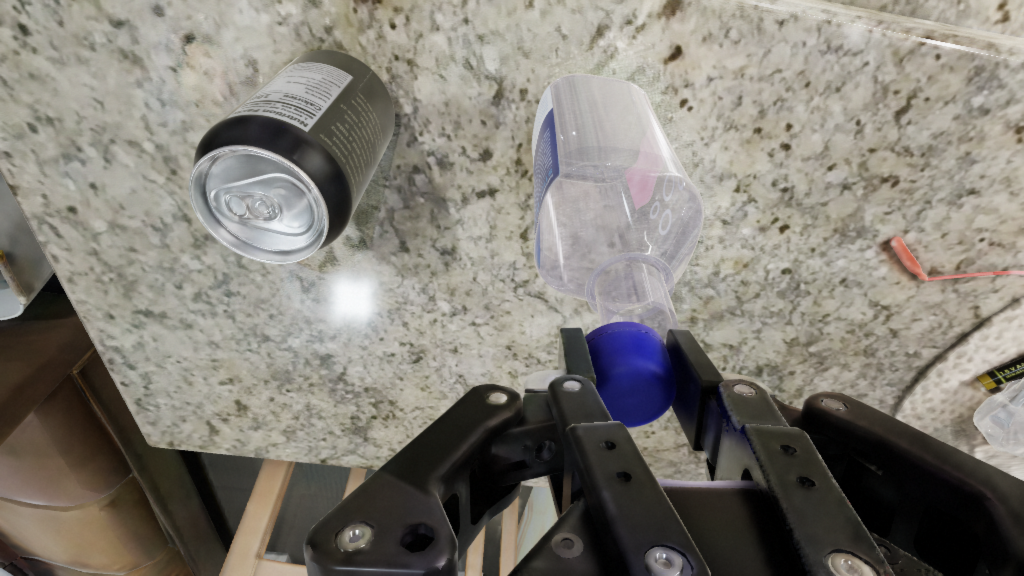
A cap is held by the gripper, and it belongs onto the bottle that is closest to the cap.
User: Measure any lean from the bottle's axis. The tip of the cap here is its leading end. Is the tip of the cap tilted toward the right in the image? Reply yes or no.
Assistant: no
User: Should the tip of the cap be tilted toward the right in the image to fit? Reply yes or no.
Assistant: yes
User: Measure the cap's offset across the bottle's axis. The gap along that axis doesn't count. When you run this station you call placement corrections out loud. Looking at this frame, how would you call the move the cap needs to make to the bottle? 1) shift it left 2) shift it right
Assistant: 2
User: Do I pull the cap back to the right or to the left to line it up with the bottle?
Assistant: right
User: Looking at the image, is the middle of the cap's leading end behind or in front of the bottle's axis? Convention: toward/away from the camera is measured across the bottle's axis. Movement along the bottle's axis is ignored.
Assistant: Behind
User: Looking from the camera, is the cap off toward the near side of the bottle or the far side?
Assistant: Far side
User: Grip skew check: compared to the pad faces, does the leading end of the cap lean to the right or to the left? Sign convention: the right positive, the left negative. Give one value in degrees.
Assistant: 0
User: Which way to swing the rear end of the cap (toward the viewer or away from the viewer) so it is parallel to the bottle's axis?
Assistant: Away
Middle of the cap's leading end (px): (620, 356)
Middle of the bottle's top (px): (639, 328)
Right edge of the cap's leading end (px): (665, 347)
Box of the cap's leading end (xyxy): [574, 320, 665, 388]
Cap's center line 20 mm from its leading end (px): (630, 400)
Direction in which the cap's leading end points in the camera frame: [0.02, -0.56, 0.83]
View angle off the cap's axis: 43 deg
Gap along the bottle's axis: 5 mm
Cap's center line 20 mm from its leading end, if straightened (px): (629, 404)
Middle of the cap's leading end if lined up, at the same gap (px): (642, 339)
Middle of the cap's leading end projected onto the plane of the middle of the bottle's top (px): (617, 345)
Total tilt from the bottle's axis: 5 deg
